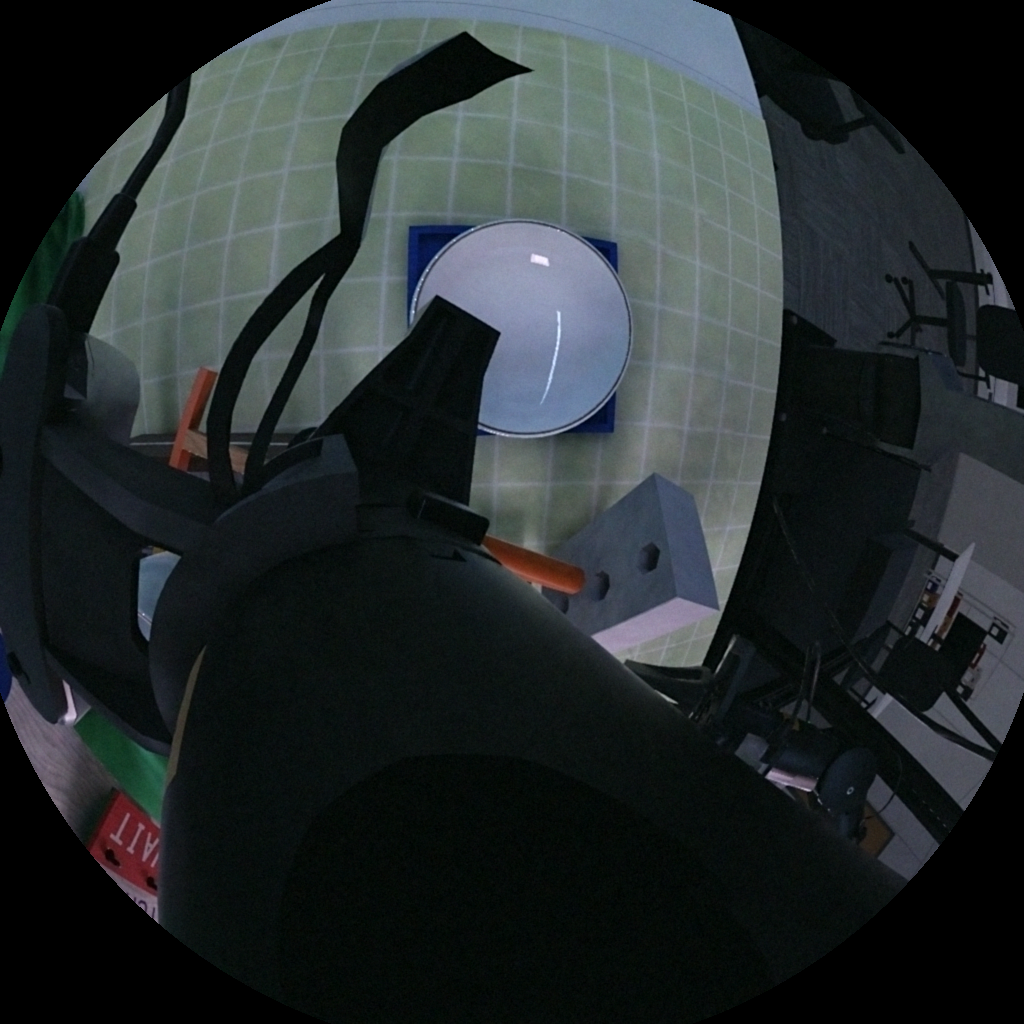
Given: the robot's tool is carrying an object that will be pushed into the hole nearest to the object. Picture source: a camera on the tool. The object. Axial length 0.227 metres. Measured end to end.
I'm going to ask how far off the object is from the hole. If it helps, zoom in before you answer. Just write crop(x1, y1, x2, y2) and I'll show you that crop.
crop(480, 510, 640, 670)
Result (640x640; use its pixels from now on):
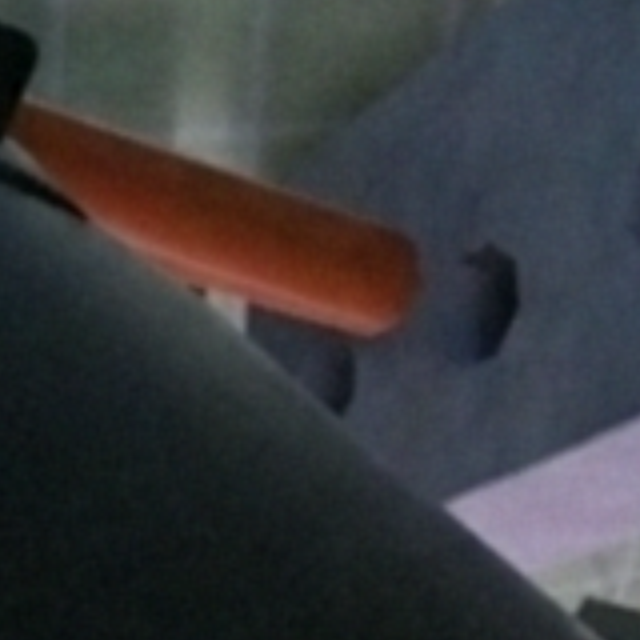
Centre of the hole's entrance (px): x=476, y=307
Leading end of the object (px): x=382, y=281
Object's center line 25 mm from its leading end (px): x=258, y=241
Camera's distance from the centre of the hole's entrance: 22.7 cm
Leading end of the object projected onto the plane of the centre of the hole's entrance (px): x=430, y=296
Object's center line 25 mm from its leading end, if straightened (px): x=245, y=237
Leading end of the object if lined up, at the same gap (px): x=427, y=291
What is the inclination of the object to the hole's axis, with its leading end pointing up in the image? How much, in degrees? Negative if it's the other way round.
0
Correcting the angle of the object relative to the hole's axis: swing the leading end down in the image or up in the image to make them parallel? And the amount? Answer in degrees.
0°
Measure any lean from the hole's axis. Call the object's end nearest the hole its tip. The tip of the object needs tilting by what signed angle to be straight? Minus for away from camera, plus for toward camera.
+9°
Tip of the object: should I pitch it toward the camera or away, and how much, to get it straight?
Toward, 9°
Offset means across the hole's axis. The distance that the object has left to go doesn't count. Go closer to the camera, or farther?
Closer.
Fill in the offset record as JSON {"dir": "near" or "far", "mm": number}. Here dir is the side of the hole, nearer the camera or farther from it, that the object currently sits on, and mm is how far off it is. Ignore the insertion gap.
{"dir": "far", "mm": 12.6}
